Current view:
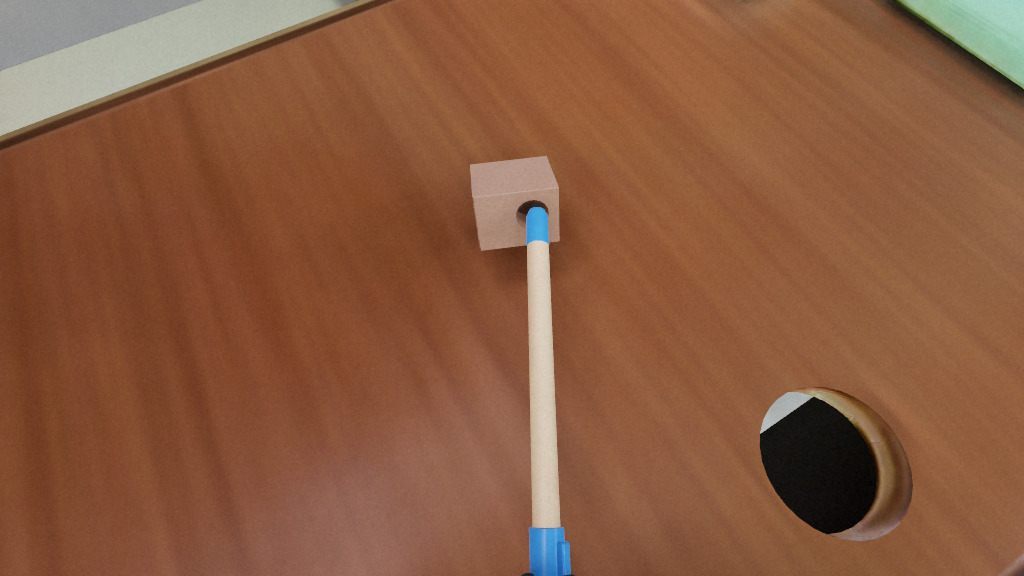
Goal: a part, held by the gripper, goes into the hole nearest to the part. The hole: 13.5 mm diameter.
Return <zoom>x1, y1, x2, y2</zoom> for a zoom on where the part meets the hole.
<zoom>440, 120, 600, 280</zoom>
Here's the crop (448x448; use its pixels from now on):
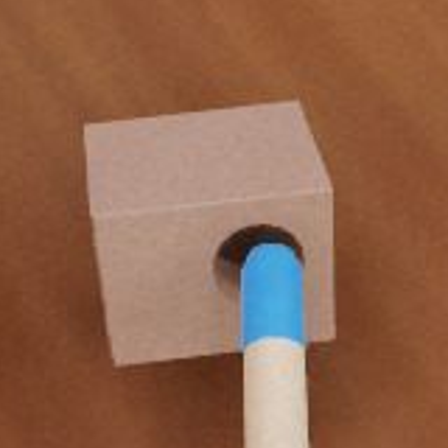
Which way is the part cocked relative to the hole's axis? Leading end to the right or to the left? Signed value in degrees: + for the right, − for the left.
12
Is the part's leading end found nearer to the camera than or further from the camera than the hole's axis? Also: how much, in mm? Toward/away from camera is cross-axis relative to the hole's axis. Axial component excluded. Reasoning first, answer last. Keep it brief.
Leading end at (270, 255), hole at (258, 266)
Gap along the axis ≈ 13.8 mm
Pushed straight in, it lands at (256, 207)
Its miss has a component of 57.2 px nearer to the camera
Scale that way ≈ 6.22 px/mm
Offset = 57.2 / 6.22 = 9.2 mm
So: 9.2 mm nearer
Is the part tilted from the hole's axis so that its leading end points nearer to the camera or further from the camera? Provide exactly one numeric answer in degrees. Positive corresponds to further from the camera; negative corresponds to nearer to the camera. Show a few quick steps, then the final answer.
Leading end at (270, 255)
20 mm back along its center line: (275, 391)
If it were straight, that would be at (294, 338)
The difference has a component of 56.6 px further from the camera
At about 6.72 px/mm, that's 56.6 / 6.72 = 8.4 mm
Its rear end leans asin(8.4 / 20) = 25° that way, so its leading end points nearer to the camera
So: -25
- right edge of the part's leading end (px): (297, 252)
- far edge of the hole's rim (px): (269, 304)
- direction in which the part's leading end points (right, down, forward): [0.00, -0.91, 0.41]
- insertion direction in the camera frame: [-0.10, -0.62, 0.78]
